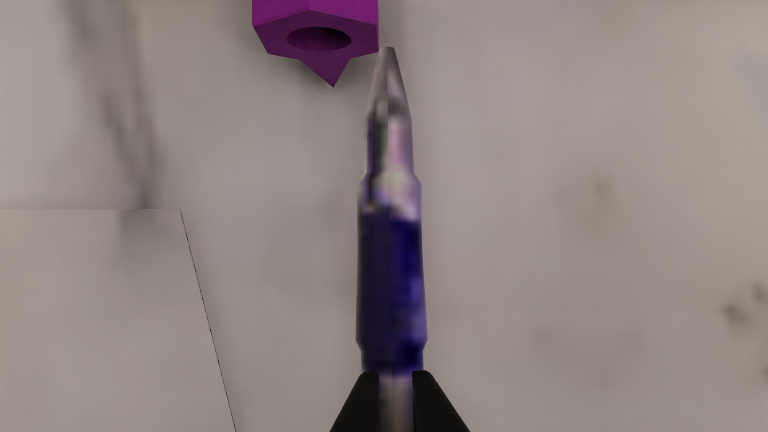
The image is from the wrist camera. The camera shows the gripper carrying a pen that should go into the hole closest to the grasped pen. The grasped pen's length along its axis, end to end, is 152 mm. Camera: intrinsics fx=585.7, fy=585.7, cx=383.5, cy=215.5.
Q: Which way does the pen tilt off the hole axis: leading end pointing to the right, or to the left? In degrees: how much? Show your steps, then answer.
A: Leading end at (386,48)
50 mm back along its center line: (392,313)
If it were straight, that would be at (390,313)
The difference has a component of 2.8 px to the right
At about 5.45 px/mm, that's 2.8 / 5.45 = 0.5 mm
Its back end leans asin(0.5 / 50) = 1° that way, so its leading end points to the left
Answer: Left, 1°
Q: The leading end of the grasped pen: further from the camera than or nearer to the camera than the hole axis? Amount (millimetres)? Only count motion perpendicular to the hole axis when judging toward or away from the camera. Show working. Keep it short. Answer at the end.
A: Leading end at (386,48), hole at (318,40)
Gap along the axis ≈ 5.5 mm
Pushed straight in, it lands at (386,20)
Its miss has a component of 20.0 px nearer to the camera
Scale that way ≈ 2.1 px/mm
Offset = 20.0 / 2.1 = 9.5 mm
Answer: Nearer, 9.5 mm
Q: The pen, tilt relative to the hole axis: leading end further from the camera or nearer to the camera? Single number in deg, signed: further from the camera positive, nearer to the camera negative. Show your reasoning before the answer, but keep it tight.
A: If it were straight, the pen would be seen about 68° from end-on
It's seen about 69° from end-on
Its back end leans 69 - 68 = 1° further from the camera, so its leading end points nearer to the camera
Answer: -1
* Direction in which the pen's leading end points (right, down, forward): [-0.02, -1.00, 0.08]
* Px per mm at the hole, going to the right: 4.9
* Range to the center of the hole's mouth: 12.7 cm
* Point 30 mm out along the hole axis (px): (319,183)
